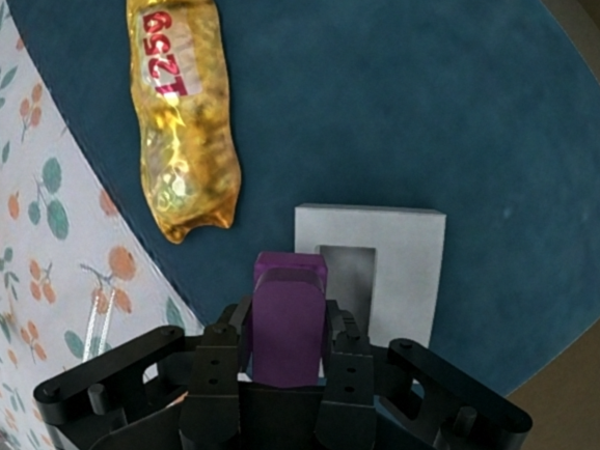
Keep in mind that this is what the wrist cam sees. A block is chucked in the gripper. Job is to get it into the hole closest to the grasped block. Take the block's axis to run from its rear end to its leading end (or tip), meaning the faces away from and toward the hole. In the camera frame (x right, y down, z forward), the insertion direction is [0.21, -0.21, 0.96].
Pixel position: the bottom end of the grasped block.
(289, 312)

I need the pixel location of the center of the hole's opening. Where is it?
(342, 305)

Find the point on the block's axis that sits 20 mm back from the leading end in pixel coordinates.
(287, 330)

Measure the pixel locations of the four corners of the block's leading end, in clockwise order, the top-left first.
(259, 250), (324, 254), (315, 365), (257, 362)

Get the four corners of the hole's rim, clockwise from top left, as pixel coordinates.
(314, 244), (378, 247), (367, 358), (310, 354)

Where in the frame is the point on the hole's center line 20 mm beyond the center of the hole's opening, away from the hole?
(340, 321)

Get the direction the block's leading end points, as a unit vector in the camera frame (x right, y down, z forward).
[0.02, -0.23, 0.97]

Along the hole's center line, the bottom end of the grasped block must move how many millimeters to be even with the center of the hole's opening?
11.8 mm

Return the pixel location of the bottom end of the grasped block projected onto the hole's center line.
(341, 314)

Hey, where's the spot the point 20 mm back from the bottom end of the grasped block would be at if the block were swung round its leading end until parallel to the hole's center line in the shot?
(279, 330)

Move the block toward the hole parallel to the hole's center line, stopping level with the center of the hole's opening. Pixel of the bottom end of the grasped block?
(293, 304)

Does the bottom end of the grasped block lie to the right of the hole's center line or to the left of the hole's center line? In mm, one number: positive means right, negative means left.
-25.0

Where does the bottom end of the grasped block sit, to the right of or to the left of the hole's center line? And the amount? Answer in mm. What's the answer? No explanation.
25.0 mm left

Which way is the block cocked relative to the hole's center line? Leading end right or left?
Left

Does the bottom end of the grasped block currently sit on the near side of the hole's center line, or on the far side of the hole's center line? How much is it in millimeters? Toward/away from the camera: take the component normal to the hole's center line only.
8.7 mm to the far side

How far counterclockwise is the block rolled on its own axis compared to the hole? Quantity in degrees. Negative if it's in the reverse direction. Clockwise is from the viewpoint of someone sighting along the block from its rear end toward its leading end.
-2

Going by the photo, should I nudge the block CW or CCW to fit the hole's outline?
Nudge it 2° CCW.
